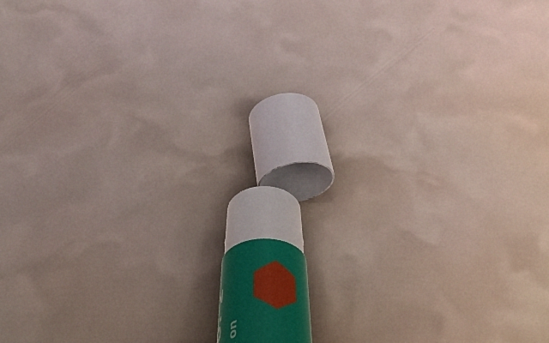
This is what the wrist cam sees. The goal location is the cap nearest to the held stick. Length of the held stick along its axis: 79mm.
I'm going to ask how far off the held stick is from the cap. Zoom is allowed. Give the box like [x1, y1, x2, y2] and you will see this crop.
[130, 93, 380, 343]
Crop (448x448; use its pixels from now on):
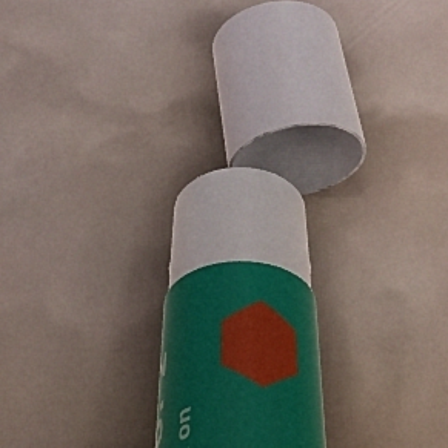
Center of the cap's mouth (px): (297, 162)
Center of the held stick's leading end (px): (239, 209)
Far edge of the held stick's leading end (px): (246, 249)
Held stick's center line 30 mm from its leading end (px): (240, 408)
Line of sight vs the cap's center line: 59°
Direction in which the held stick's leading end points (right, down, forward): [-0.02, -0.71, 0.70]
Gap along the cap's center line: 0.57 cm
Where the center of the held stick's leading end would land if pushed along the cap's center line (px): (234, 174)
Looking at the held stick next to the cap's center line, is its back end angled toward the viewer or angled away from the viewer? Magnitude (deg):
Toward, 12°
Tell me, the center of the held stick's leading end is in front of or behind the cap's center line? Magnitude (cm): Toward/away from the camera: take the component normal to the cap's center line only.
Behind, 0.06 cm
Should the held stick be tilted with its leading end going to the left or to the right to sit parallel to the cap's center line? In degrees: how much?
Left, 6°
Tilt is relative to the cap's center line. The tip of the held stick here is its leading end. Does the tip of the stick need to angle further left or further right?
Further left
